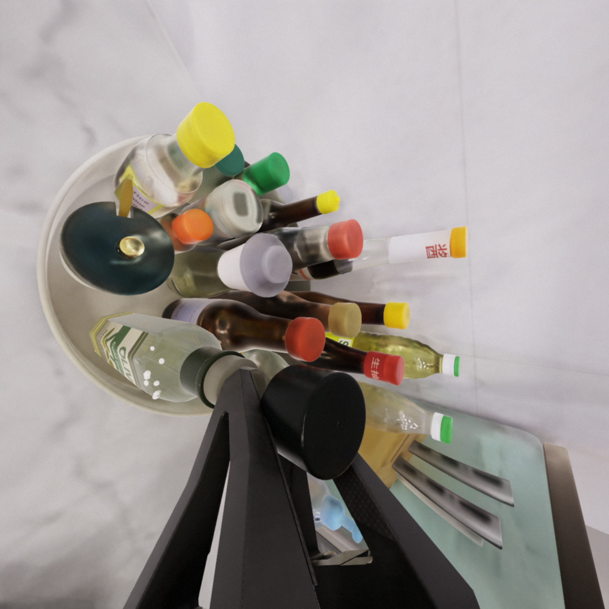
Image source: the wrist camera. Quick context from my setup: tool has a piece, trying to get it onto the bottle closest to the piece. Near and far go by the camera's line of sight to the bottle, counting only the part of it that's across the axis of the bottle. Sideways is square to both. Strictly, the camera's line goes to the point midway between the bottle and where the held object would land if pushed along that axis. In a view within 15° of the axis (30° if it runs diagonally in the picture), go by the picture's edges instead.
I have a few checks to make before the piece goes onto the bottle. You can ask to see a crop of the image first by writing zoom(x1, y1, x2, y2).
zoom(160, 330, 360, 530)
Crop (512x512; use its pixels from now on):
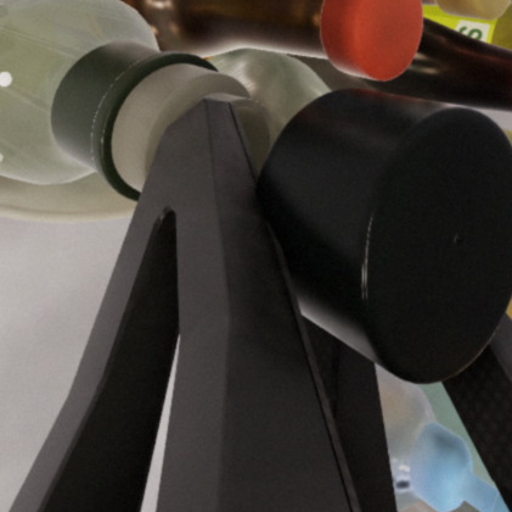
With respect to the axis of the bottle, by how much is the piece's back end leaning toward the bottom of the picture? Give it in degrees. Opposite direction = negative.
-1
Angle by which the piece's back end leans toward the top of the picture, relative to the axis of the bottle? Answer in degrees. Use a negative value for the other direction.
1
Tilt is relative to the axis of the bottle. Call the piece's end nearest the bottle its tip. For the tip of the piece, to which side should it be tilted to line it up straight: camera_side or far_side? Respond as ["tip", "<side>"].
["tip", "camera_side"]
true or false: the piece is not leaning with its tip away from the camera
false
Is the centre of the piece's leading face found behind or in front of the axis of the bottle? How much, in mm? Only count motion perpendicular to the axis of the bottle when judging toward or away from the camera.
2 mm in front
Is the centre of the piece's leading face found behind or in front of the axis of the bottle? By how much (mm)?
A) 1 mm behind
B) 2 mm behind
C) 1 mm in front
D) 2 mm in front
D
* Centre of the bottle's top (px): (235, 154)
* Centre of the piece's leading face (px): (340, 194)
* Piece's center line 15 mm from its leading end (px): (415, 223)
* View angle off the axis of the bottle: 42°
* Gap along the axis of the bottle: 26 mm
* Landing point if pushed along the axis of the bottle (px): (230, 147)
